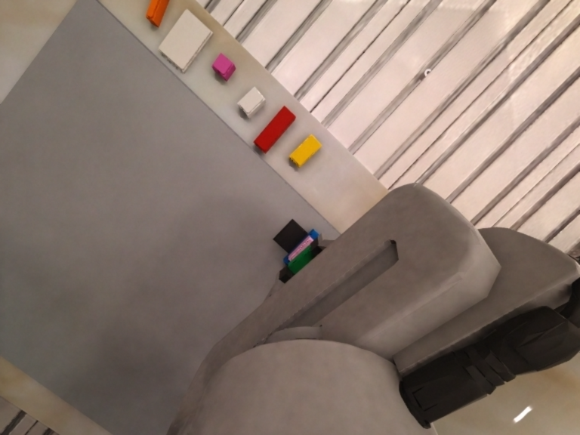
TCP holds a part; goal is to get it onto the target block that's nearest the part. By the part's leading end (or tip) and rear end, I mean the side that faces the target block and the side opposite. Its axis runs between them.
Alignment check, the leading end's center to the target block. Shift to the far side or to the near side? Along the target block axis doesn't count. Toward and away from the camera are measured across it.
far side
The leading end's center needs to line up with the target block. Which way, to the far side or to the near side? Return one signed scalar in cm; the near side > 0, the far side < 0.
-0.23
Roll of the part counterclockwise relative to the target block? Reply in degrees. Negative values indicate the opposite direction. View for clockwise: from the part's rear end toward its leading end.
-1
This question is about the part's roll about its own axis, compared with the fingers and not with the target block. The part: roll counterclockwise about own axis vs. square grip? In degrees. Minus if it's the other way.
-1
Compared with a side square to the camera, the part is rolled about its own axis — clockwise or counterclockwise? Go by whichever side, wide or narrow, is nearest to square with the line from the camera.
clockwise
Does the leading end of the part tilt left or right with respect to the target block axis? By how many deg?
11 degrees right
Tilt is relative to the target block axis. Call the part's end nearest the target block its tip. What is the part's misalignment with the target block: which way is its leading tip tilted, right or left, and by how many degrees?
Right, 11 degrees
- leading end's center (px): (306, 258)
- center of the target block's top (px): (304, 254)
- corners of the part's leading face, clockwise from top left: (288, 262), (312, 241), (324, 253), (300, 273)
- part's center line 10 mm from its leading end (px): (305, 263)
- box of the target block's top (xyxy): [289, 239, 319, 268]
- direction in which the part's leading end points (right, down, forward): [0.15, -0.27, 0.95]
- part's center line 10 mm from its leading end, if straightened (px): (307, 261)
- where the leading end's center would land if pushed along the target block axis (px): (304, 251)
